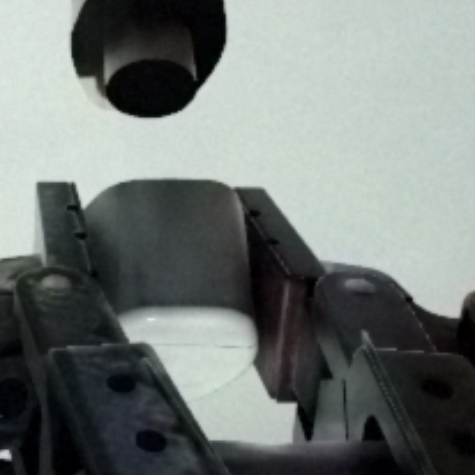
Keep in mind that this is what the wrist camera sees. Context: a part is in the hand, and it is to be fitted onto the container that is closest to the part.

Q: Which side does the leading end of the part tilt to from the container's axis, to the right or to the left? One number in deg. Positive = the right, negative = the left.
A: -2
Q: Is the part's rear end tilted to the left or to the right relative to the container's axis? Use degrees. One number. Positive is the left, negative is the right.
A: -2
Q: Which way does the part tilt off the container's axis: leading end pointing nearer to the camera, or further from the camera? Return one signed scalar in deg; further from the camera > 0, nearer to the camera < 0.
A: -6
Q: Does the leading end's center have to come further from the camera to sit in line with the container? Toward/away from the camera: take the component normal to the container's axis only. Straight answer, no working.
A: no
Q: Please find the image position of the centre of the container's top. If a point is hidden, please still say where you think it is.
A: (151, 90)
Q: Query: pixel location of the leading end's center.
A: (153, 239)
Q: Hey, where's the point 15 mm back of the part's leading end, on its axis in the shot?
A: (161, 320)
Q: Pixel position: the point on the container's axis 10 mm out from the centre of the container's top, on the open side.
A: (154, 130)
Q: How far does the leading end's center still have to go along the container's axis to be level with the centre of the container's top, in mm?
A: 31 mm
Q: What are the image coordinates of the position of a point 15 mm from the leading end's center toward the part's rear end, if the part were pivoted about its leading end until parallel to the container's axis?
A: (158, 316)
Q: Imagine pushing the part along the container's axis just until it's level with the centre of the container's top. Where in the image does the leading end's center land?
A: (144, 108)
